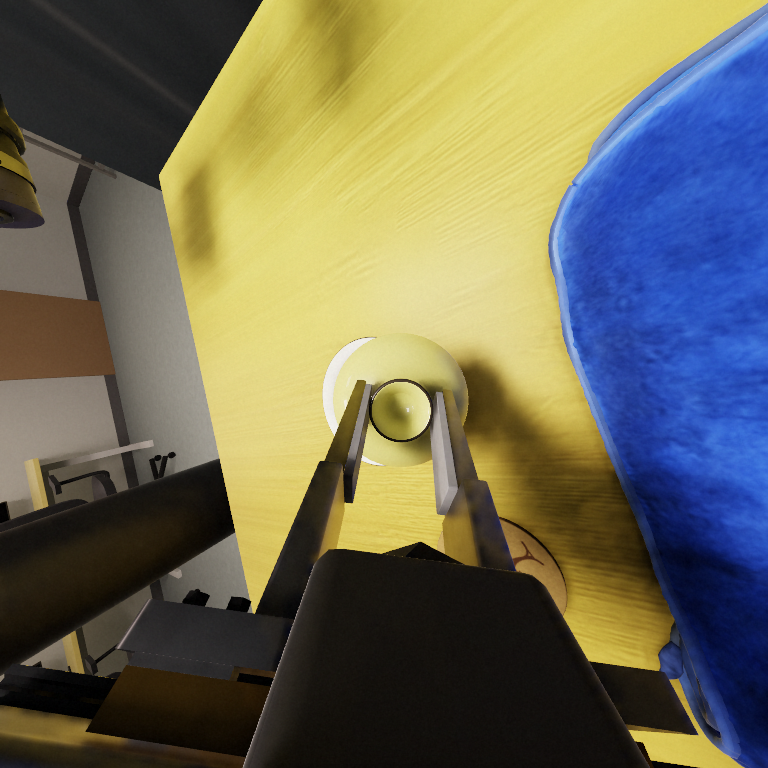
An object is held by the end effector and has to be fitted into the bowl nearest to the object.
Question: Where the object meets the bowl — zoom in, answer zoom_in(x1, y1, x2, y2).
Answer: zoom_in(210, 80, 610, 480)
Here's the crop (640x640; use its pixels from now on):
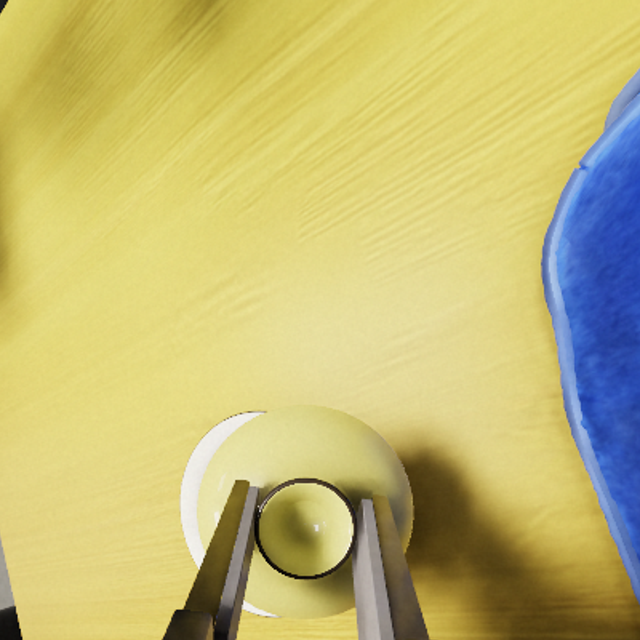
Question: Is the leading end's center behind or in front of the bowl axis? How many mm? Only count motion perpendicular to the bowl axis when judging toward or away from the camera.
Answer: 32.3 mm in front
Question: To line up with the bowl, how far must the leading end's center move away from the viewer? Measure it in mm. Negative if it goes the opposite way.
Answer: +32.3
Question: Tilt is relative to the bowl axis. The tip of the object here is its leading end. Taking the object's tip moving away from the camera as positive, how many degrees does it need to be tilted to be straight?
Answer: -27°
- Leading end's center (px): [303, 513]
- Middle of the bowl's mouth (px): [257, 516]
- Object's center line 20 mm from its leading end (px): [304, 522]
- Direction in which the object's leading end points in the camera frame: [0.05, -0.07, 1.00]
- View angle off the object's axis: 8 deg
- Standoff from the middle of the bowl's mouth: 18.8 mm
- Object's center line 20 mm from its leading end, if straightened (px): [274, 524]
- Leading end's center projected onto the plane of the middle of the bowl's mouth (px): [324, 505]
